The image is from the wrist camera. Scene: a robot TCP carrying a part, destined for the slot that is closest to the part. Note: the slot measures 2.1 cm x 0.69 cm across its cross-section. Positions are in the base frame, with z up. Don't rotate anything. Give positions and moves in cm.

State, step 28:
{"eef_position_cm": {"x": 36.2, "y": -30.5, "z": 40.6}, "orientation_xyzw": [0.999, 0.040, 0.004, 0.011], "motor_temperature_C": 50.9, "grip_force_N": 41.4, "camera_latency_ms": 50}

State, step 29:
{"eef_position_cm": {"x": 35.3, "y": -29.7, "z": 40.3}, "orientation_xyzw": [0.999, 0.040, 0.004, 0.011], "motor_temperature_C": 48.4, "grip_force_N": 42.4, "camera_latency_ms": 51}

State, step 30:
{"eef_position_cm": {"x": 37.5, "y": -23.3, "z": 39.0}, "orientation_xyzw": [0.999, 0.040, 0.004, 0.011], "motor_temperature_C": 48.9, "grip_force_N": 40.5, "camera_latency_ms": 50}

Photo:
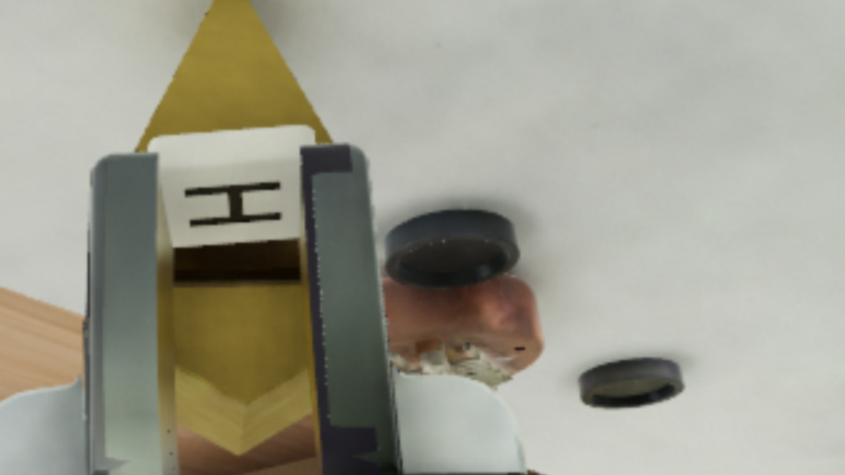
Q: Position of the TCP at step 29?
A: {"x": 35.3, "y": -29.7, "z": 40.3}
